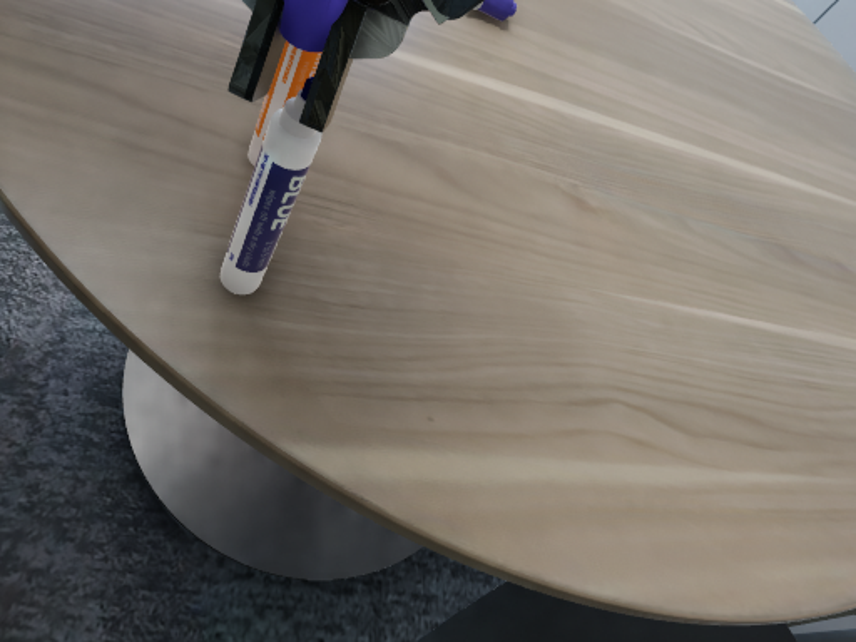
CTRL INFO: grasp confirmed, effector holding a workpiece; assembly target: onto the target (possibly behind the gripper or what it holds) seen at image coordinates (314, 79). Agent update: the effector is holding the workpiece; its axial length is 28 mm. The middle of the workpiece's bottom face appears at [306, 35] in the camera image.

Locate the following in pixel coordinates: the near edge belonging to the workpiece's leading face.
[300, 49]
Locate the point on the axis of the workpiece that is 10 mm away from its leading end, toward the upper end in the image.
[313, 4]
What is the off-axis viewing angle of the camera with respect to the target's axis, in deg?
53°
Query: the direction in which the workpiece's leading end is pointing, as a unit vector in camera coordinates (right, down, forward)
[-0.36, 0.53, 0.77]
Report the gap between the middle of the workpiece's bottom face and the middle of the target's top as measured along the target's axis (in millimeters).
11 mm
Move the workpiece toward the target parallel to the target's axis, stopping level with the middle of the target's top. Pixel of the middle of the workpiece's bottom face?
[295, 64]
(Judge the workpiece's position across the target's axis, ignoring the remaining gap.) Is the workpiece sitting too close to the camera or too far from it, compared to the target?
Too far
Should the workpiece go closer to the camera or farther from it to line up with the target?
Closer
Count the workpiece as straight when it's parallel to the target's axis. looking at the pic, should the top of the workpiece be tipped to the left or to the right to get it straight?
right
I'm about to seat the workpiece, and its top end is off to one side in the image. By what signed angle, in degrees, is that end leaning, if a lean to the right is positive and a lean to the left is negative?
-4°
